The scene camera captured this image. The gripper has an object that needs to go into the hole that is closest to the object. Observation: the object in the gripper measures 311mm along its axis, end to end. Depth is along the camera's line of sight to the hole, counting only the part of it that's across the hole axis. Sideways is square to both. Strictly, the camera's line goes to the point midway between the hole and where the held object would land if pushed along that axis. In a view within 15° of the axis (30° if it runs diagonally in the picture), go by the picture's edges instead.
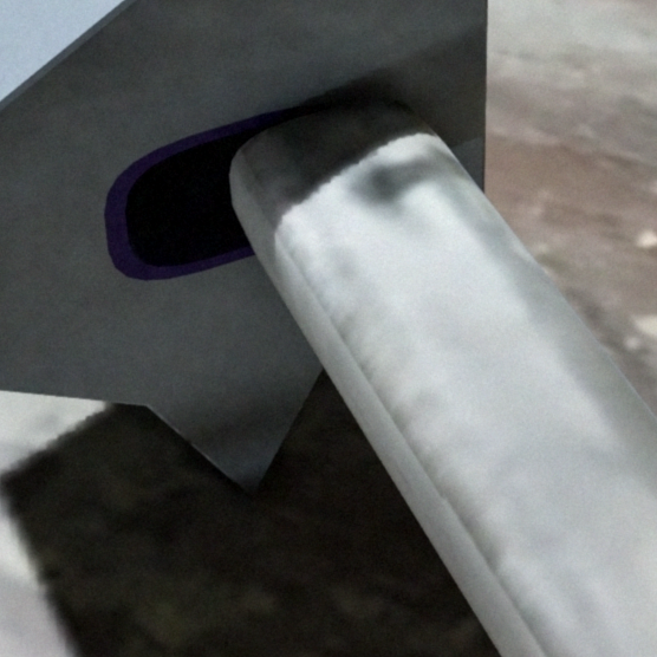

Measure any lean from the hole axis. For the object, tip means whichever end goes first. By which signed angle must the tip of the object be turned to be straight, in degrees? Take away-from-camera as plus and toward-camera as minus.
-4°
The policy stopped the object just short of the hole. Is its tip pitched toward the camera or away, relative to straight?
Its tip is pitched away from the camera.
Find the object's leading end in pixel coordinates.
(322, 160)
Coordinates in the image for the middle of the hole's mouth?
(232, 193)
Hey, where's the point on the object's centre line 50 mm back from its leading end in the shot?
(499, 411)
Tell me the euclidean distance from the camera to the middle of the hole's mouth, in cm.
32.0 cm
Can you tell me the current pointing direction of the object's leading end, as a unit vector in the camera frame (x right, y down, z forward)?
[-0.31, -0.53, 0.79]
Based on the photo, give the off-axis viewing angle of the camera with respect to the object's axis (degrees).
42 degrees
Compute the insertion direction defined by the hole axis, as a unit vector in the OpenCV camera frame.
[-0.33, -0.58, 0.75]
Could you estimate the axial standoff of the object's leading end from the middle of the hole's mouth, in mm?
2.3 mm
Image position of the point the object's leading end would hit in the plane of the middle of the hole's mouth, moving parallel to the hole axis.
(315, 149)
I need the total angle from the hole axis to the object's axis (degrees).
4 degrees
